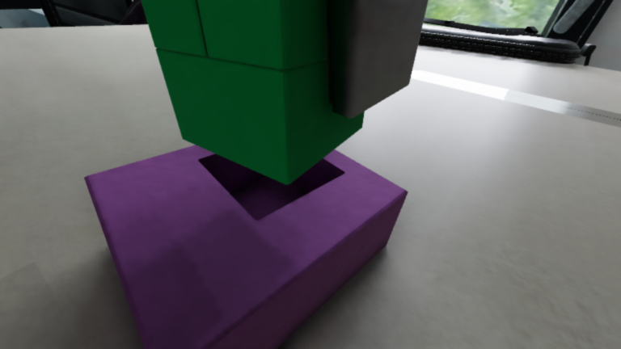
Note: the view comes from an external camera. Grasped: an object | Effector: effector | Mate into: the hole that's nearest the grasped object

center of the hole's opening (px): (272, 166)
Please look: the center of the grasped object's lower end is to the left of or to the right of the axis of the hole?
right
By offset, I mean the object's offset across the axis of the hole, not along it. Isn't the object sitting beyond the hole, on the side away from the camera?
No
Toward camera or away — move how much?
10 mm away from the camera.
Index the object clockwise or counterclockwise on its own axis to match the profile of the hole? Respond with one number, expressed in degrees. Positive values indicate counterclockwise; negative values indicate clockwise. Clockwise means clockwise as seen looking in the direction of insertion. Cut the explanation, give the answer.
-13
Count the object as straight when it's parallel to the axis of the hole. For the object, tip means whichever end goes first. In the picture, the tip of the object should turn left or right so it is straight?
left
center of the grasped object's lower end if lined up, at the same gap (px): (271, 116)
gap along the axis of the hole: 17 mm
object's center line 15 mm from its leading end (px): (273, 68)
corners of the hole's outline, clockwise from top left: (197, 159), (281, 132), (346, 172), (256, 221)
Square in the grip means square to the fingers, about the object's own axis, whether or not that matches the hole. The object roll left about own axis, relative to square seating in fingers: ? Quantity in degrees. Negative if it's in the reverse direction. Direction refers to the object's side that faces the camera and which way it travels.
-14
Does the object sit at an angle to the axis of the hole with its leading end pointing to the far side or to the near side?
near side
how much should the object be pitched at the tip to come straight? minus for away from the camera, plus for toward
-2°
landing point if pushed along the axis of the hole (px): (277, 185)
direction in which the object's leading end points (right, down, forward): [-0.02, 0.83, 0.56]
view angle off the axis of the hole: 55°
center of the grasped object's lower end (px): (277, 132)
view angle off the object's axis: 65°
